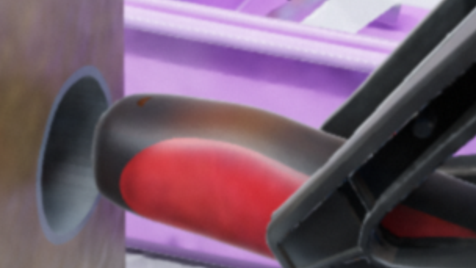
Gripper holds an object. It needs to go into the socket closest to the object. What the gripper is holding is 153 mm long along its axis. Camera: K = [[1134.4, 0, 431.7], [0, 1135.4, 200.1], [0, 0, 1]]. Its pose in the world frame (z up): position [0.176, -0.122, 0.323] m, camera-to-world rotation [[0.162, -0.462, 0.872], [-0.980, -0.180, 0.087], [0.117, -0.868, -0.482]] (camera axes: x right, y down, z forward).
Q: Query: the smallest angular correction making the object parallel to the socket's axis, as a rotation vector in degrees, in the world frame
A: [-6, 0, 0]
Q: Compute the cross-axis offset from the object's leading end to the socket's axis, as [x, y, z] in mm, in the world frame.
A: [-2.4, 0.0, -2.3]
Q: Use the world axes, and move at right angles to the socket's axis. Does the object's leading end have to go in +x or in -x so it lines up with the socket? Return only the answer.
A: -x
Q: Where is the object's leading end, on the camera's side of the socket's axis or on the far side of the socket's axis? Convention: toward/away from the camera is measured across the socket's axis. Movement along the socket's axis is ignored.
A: Far side
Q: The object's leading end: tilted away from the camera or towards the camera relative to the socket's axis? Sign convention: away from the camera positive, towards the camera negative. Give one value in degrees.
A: -3
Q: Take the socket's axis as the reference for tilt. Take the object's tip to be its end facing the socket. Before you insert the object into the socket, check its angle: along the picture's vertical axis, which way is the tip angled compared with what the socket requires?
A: Up
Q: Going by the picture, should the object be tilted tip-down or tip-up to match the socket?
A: tip-down
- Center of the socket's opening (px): (78, 156)
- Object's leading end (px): (101, 137)
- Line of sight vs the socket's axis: 68°
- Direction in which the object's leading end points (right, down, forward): [-0.96, -0.28, 0.04]
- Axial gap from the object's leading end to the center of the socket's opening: 3 mm
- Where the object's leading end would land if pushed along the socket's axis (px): (84, 134)
